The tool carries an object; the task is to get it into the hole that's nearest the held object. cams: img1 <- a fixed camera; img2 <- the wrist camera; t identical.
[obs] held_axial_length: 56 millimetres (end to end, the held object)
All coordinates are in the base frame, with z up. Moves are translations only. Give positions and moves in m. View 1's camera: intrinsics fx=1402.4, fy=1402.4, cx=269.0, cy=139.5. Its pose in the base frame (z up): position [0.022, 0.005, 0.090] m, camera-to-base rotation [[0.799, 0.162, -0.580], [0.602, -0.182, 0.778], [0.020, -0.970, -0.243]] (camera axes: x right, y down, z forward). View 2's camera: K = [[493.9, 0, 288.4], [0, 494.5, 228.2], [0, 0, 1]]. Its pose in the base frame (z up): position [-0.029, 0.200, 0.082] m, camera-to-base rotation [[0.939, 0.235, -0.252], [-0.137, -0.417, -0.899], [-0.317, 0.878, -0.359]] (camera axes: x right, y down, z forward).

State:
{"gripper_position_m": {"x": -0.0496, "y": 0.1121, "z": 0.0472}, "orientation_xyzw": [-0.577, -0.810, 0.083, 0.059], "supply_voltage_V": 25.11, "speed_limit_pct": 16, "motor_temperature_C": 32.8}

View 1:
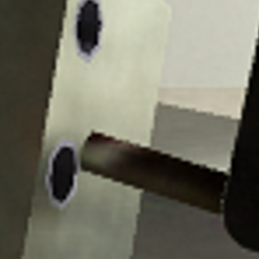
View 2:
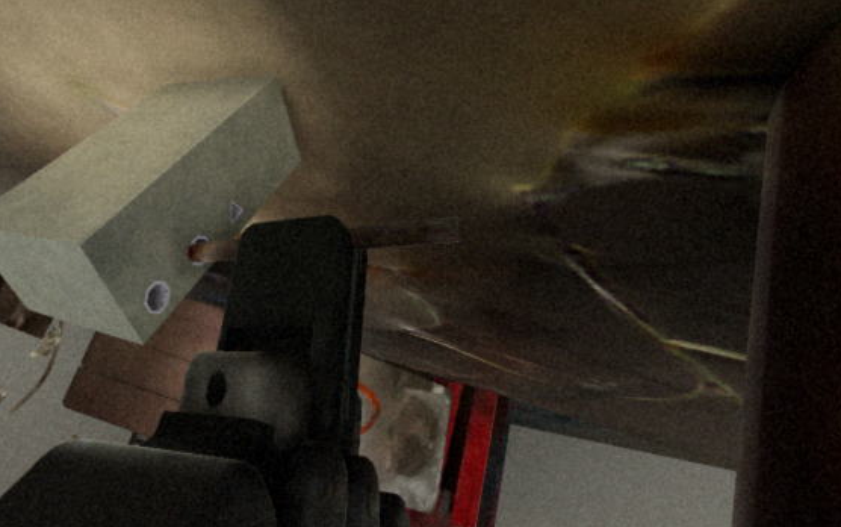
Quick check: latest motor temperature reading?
32.8 C
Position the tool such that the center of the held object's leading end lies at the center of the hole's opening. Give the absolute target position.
{"x": -0.0500, "y": 0.1089, "z": 0.0454}
